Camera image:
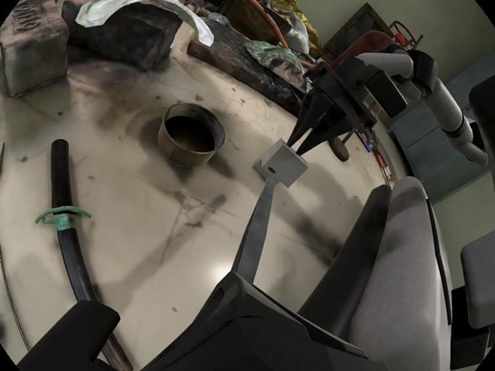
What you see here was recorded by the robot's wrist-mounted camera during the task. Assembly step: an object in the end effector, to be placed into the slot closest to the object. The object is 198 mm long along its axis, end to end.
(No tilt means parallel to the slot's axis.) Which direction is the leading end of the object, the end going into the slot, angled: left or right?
right
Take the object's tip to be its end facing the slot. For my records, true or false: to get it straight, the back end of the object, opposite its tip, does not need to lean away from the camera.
False
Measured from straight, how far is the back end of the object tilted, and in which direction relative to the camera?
2°, toward the camera
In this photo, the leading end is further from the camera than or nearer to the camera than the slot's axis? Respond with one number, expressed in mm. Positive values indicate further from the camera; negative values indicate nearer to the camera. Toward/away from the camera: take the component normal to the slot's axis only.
-0.8
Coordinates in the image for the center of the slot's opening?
[272, 170]
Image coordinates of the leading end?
[271, 180]
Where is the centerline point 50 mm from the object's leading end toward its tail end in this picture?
[265, 199]
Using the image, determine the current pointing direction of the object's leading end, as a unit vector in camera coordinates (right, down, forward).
[0.22, -0.41, 0.88]
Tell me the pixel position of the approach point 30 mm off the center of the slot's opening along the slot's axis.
[273, 179]
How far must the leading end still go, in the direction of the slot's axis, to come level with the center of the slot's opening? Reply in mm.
Unclear at this size: roughly 26 to 54 mm. A closer look would settle it.
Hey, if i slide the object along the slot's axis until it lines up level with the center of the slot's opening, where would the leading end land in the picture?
[270, 170]
